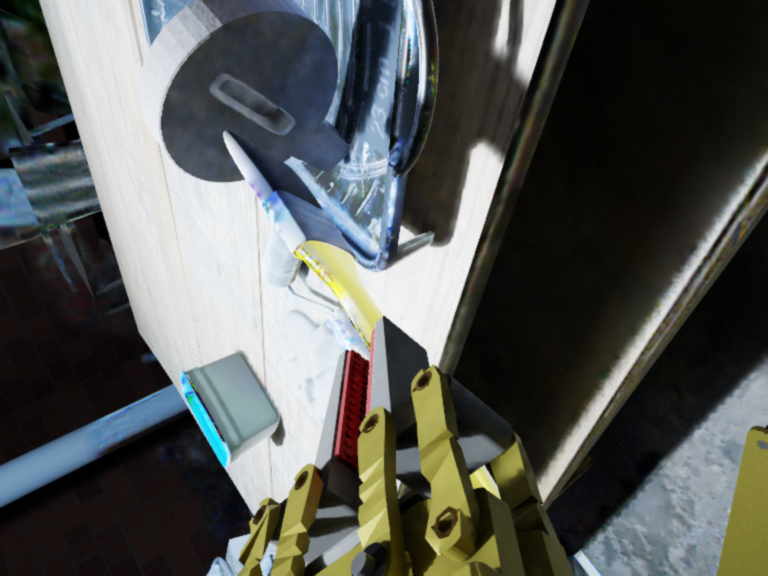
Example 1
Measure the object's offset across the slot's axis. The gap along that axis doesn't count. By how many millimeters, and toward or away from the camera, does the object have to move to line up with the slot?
7 mm toward the camera.
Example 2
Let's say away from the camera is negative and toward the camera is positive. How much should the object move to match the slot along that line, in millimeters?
+7 mm
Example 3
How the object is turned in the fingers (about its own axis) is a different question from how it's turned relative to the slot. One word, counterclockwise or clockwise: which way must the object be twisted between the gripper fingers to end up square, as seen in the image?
counterclockwise
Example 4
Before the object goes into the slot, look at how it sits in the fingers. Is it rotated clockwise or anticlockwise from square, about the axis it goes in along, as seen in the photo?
It's rotated clockwise from square.
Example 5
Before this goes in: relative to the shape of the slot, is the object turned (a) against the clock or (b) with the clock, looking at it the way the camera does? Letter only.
b
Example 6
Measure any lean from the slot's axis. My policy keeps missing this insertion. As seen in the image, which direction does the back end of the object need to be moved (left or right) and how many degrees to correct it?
Right, 4 degrees
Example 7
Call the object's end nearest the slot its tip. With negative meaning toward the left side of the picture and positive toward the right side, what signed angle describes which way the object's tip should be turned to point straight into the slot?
-4°
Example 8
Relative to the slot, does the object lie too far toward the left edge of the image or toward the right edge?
It lies too far toward the left edge.
